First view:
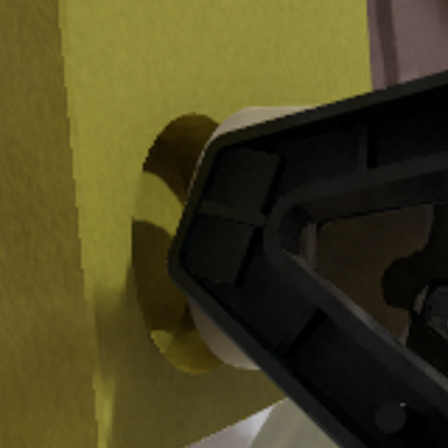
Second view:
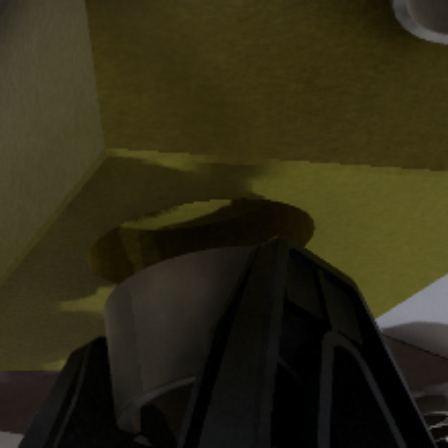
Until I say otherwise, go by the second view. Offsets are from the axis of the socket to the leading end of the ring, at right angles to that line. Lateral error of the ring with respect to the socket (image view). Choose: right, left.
Right
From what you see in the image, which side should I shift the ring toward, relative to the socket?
The left
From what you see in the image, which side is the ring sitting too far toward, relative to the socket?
The right
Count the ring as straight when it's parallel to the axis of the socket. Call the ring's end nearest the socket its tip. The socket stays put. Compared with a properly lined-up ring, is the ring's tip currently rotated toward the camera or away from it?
The tip is rotated 5.4° away from the camera.
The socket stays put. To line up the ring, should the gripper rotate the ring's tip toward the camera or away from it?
Rotate the tip 5.4° toward the camera.
